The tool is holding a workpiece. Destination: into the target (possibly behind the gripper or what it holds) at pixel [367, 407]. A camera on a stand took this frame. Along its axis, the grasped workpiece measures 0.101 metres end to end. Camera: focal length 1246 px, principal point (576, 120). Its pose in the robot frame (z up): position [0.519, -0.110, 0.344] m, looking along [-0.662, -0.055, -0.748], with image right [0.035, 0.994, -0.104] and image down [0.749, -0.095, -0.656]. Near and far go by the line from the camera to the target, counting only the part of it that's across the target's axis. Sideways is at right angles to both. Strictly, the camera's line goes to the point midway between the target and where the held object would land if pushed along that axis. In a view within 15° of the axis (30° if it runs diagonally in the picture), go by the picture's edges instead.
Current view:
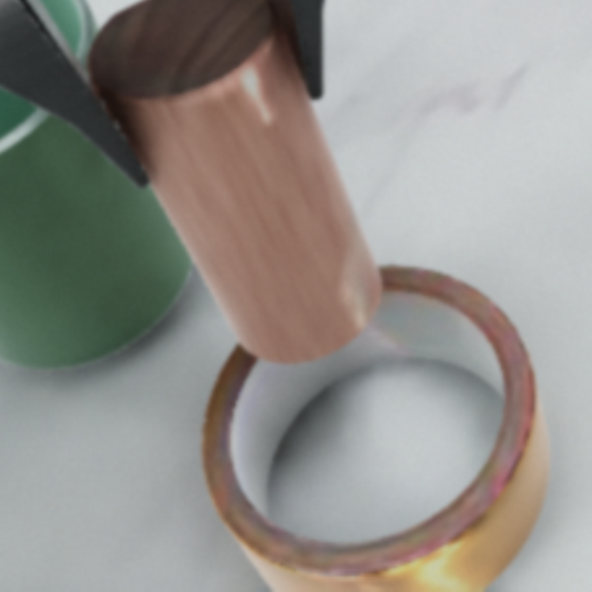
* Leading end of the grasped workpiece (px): (307, 300)
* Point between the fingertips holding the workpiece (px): (234, 134)
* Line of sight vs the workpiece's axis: 41°
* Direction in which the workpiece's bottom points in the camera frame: [0.12, 0.70, 0.70]
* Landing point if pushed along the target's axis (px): (321, 330)
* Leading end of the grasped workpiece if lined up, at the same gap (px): (353, 379)
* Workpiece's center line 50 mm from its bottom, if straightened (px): (254, 192)
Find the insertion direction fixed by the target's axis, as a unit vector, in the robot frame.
[0.00, 0.00, -1.00]
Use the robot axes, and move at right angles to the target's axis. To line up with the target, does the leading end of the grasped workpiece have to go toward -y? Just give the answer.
No
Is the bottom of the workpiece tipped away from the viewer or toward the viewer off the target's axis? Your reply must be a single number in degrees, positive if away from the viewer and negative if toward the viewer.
-4
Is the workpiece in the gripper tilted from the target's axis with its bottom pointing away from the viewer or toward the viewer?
Toward
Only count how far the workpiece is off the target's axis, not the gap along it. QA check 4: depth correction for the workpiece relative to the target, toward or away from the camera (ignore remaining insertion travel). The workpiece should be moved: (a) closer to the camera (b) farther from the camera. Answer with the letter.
a
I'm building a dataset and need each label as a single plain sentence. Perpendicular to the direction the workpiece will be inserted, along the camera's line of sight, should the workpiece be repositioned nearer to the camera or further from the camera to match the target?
It should be repositioned nearer to the camera.
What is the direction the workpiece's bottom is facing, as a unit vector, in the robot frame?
[0.07, 0.02, -1.00]
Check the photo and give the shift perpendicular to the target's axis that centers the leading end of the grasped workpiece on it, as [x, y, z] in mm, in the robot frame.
[26.5, 15.6, 0.0]
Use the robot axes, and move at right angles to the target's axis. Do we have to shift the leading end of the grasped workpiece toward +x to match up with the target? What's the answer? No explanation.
Yes
